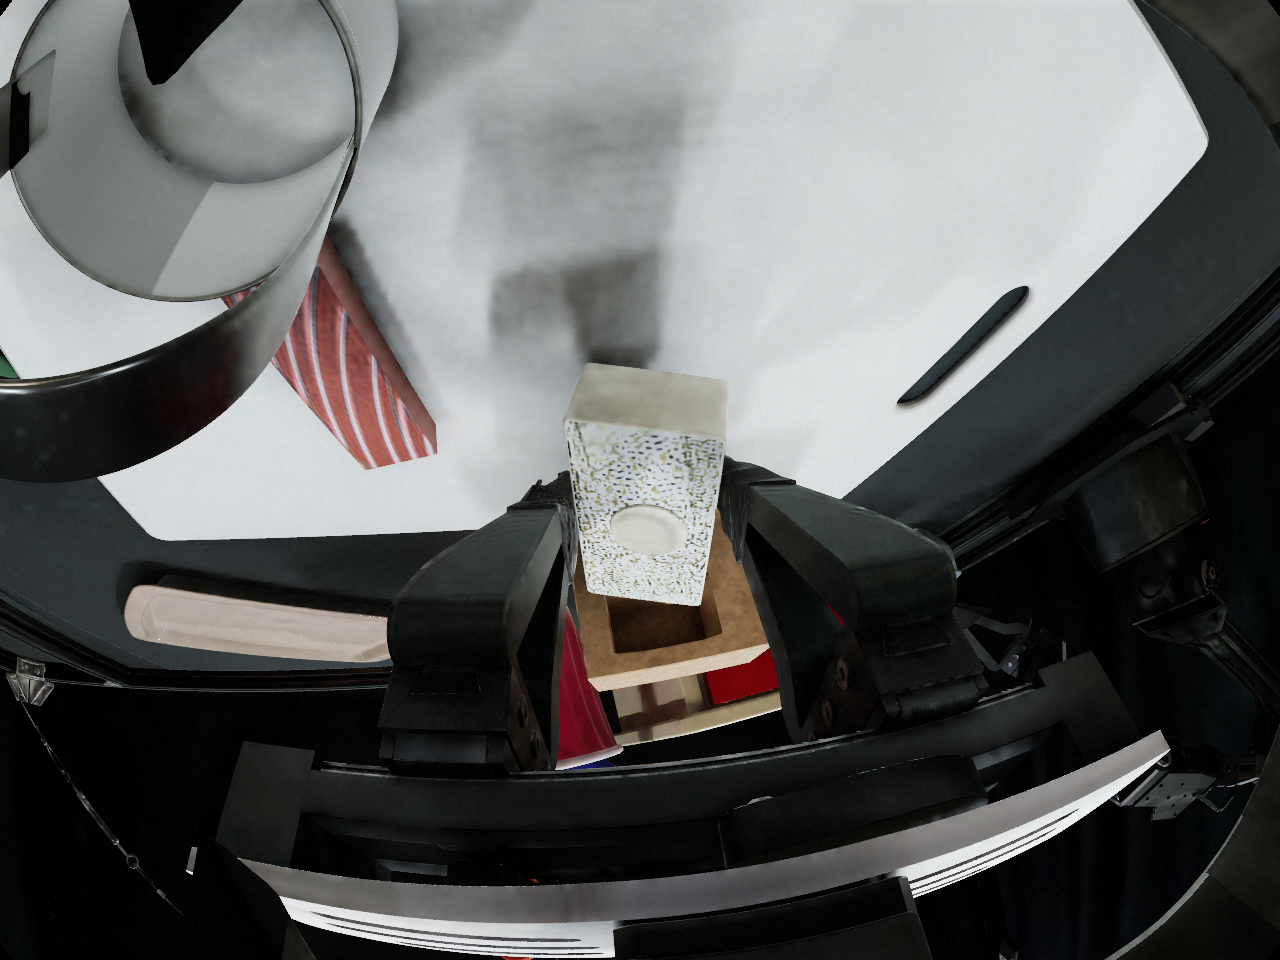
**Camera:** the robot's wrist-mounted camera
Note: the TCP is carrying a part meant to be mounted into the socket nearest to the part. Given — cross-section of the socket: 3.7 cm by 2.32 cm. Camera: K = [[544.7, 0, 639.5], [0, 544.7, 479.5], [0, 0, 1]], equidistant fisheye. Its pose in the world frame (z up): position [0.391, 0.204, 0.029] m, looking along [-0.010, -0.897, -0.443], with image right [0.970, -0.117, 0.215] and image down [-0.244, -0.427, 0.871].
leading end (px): (648, 572)
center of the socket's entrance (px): (662, 613)
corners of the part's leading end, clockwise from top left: (600, 539), (705, 551), (700, 607), (587, 593)
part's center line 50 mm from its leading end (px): (649, 464)
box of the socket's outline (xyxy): [603, 571, 723, 656]
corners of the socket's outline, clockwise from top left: (603, 590), (708, 571), (723, 635), (614, 656)
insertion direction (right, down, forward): [0.00, 0.45, 0.89]
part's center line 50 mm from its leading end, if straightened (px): (650, 510)
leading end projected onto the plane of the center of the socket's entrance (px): (647, 581)
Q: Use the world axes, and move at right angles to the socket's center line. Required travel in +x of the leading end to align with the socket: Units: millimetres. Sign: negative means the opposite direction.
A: +2
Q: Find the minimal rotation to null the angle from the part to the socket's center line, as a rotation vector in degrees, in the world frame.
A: [15, -2, 3]
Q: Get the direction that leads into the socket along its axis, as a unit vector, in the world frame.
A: [-0.12, -0.99, 0.00]
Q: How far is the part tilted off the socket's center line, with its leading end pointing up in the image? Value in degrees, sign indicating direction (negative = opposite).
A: -16
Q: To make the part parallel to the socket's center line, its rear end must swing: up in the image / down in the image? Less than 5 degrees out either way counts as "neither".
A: down
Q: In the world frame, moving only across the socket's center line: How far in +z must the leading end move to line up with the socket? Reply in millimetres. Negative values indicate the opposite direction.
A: +12
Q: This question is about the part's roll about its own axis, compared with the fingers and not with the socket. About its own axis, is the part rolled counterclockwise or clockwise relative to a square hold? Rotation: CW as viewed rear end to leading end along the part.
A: clockwise
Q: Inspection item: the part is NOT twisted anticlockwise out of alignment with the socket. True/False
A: True
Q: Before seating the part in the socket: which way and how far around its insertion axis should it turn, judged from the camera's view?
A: counterclockwise 19°
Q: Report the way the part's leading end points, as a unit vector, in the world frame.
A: [-0.17, -0.95, 0.27]
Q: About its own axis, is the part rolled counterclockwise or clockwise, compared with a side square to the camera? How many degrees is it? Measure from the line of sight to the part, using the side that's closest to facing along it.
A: clockwise, 8 degrees
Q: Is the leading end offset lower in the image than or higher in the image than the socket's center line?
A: higher
